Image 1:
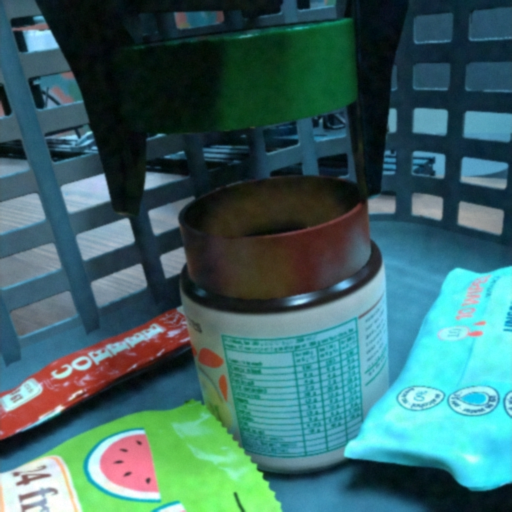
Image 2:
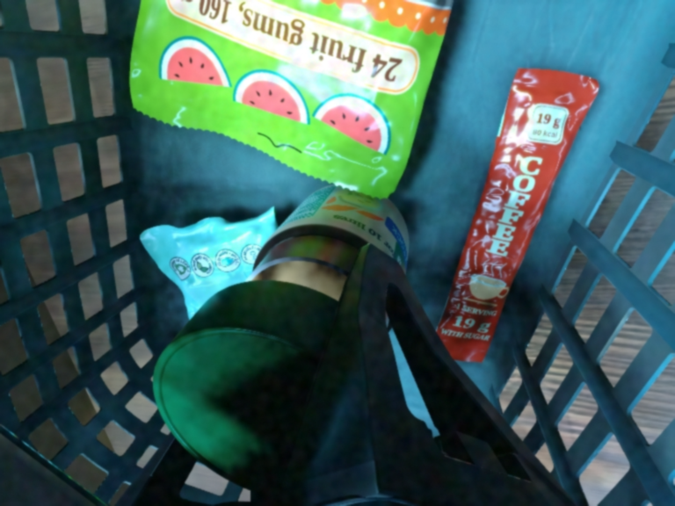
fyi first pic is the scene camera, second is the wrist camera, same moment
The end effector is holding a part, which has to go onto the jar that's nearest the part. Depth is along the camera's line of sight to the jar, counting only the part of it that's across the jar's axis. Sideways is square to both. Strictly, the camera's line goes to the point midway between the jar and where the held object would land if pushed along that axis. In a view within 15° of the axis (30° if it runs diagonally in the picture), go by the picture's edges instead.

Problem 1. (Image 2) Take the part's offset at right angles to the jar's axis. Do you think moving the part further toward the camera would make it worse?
Yes
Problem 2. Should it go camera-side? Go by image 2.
No.
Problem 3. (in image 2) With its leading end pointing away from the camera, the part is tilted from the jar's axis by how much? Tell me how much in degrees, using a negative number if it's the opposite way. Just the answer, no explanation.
-1
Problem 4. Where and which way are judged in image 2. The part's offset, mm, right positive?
1 mm
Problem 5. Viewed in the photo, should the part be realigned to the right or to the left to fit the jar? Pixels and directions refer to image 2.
Left
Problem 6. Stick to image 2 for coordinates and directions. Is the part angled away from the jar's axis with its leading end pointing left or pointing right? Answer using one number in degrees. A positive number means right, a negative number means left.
0
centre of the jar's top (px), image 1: (271, 202)
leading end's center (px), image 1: (240, 108)
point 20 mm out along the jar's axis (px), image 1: (263, 139)
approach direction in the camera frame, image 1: [0.13, 0.91, 0.39]
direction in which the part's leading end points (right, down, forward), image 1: [0.12, 0.91, 0.39]
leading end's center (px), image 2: (289, 371)
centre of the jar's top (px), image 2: (309, 324)
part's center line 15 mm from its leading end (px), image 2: (270, 410)
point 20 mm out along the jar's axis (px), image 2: (292, 360)
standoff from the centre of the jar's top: 30 mm
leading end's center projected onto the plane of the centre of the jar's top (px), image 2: (315, 315)
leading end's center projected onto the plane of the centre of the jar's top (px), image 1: (254, 206)
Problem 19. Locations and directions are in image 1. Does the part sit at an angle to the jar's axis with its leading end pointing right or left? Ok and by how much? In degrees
1° left
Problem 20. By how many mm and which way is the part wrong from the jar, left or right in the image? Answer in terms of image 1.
5 mm left
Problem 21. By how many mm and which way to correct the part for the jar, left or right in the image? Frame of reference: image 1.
5 mm right
